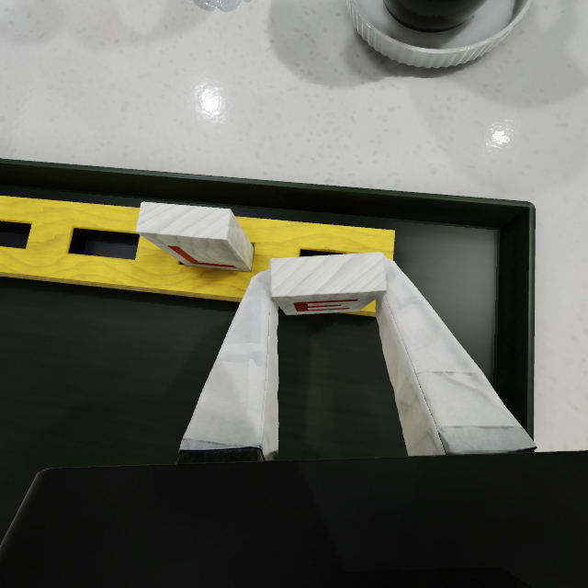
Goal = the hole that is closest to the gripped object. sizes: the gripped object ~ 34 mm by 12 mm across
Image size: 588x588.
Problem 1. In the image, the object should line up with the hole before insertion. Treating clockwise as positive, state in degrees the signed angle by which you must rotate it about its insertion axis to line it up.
+9°

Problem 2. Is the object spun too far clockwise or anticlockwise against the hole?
anticlockwise

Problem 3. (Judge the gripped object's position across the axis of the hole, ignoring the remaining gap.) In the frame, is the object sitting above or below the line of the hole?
Below

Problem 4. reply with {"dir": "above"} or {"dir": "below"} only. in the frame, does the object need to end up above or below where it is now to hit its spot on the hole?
{"dir": "above"}

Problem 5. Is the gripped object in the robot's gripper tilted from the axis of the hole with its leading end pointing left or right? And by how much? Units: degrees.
left, 1°

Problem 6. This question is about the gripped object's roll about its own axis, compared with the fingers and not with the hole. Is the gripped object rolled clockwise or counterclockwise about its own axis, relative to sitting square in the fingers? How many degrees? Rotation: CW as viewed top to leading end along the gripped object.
0°

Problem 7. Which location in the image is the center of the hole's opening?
(336, 265)

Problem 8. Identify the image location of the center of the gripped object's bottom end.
(321, 300)

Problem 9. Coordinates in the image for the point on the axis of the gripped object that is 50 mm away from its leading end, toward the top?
(326, 278)

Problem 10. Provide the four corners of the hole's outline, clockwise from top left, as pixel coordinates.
(299, 247), (376, 254), (373, 284), (296, 276)

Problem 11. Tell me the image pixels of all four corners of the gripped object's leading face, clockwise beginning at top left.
(284, 289), (358, 285), (360, 311), (285, 315)

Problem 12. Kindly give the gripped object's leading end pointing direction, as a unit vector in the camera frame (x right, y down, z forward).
[0.05, 0.15, 0.99]

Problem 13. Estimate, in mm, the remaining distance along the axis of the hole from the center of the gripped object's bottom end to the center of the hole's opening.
Can't tell exactly from nearly end-on: about 0 to 10 mm. A side view would settle it.

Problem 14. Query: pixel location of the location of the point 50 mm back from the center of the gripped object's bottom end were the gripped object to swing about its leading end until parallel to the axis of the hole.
(325, 276)

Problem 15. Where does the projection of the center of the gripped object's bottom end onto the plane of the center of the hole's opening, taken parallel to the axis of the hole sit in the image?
(321, 301)

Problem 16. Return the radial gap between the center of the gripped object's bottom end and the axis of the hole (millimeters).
18.2 mm
